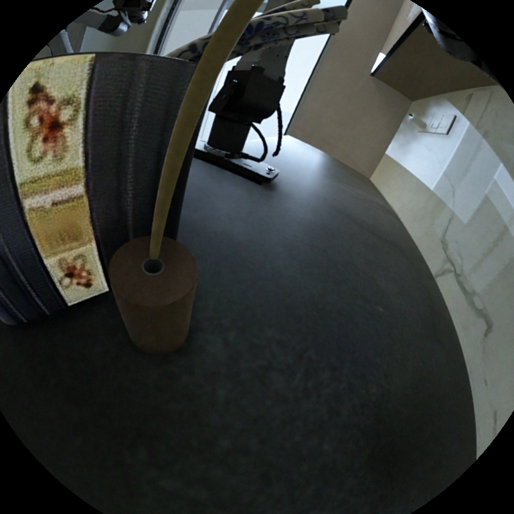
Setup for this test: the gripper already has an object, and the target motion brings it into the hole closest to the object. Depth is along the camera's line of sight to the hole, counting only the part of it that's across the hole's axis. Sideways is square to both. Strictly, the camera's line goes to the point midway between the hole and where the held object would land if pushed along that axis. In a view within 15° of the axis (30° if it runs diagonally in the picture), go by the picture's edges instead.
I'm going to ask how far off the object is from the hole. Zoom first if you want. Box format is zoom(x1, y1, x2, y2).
zoom(90, 180, 200, 290)
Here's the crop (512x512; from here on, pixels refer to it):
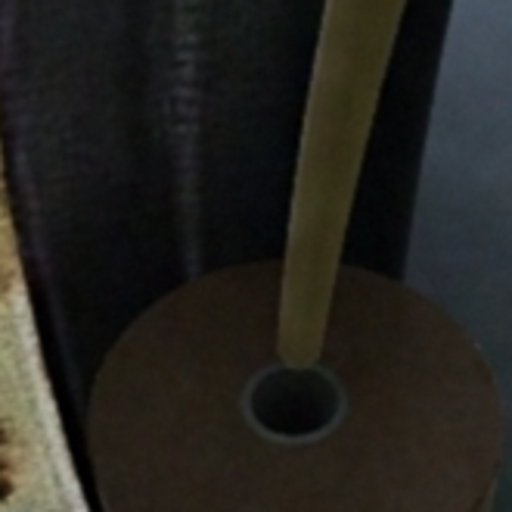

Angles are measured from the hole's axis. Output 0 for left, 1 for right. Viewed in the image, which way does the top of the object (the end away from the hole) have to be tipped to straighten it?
0

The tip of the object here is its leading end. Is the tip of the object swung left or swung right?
It's swung left.

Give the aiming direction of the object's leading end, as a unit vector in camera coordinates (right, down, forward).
[-0.42, 0.71, 0.57]

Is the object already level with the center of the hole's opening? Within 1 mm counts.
No

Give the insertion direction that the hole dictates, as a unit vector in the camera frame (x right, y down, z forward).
[-0.34, 0.70, 0.63]

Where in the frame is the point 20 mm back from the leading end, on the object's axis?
(330, 155)

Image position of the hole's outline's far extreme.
(293, 367)

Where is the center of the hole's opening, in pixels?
(294, 400)

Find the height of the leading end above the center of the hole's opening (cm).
0.31

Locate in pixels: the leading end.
(297, 357)

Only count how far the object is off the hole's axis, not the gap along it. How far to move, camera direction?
2.0 mm toward the camera.

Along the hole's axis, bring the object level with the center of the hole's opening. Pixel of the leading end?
(297, 383)

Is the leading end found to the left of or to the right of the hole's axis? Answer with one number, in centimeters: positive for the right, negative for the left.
0.03

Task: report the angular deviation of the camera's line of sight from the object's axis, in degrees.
46
